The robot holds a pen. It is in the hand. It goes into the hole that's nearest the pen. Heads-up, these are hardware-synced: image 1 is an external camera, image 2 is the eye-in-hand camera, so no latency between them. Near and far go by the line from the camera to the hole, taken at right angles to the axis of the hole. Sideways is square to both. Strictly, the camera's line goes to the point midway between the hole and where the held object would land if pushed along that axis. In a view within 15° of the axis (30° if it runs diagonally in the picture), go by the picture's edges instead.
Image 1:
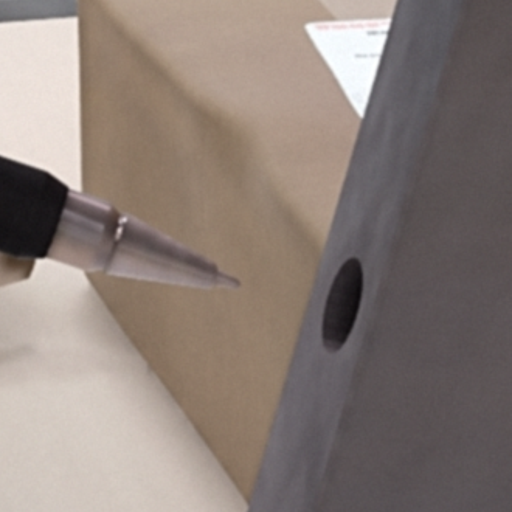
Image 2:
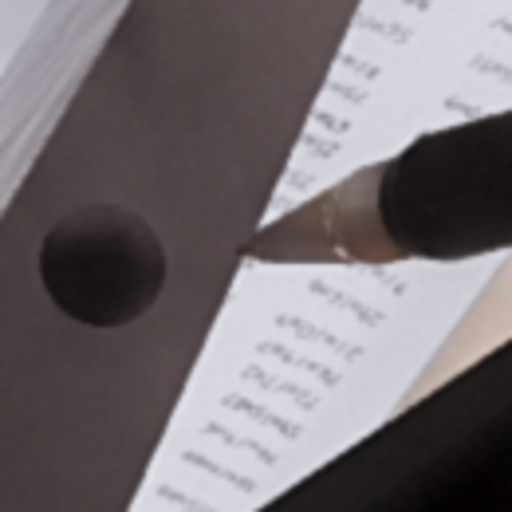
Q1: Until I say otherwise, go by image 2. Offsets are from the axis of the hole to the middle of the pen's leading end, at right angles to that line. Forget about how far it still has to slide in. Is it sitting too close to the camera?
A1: No
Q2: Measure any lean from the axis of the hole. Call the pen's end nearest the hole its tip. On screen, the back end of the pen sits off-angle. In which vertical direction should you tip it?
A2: Up
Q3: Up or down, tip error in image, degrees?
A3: Up 13°
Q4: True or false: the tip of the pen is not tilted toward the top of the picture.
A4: False
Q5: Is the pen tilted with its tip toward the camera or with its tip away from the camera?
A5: It's tilted 3° with its tip toward the camera.
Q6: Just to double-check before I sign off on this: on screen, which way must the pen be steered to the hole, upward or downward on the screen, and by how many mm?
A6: Upward, 6.1 mm
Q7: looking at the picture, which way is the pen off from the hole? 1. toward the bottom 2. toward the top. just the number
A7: 1
